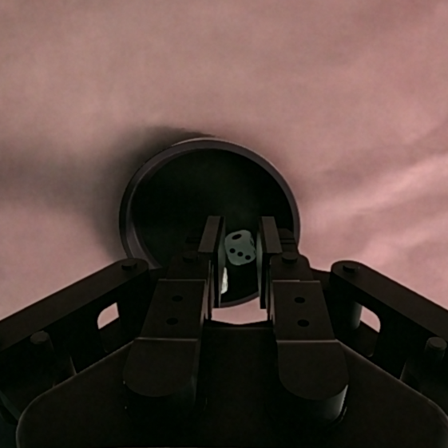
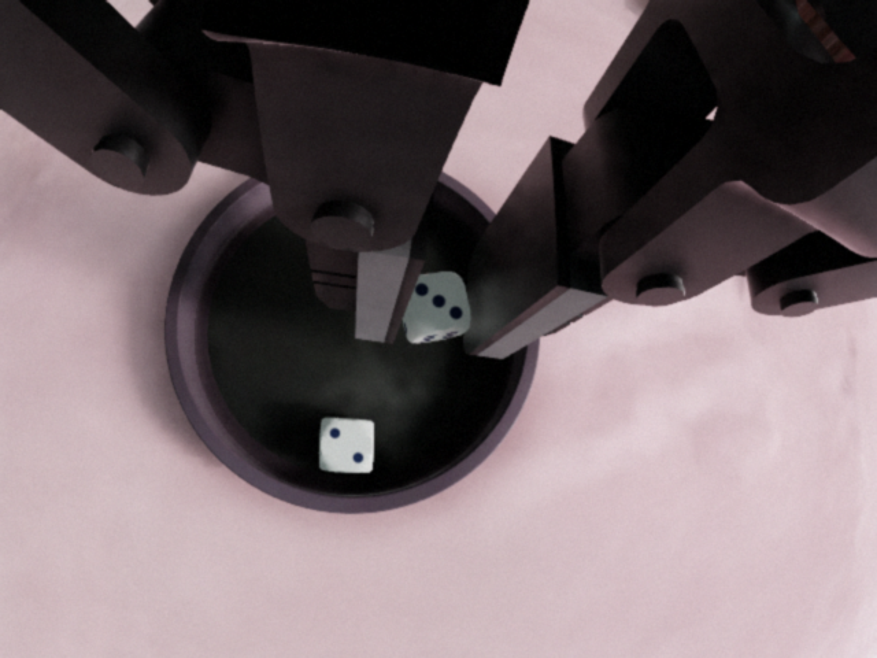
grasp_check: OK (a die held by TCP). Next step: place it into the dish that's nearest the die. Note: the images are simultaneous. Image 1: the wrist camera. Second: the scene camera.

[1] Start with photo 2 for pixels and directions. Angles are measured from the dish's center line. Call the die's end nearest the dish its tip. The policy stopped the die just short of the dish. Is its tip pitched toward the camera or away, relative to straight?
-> Its tip is pitched away from the camera.
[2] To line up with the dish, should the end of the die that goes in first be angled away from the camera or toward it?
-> toward
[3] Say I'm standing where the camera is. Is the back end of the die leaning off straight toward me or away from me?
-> Toward
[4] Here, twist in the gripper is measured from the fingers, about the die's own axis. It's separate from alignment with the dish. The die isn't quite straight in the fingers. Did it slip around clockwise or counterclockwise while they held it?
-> It slipped around counterclockwise, 18 degrees.
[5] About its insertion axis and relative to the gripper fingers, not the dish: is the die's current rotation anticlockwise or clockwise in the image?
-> anticlockwise
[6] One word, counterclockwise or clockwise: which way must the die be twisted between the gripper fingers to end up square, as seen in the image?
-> clockwise
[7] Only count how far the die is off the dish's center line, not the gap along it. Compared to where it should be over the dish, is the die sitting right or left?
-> right
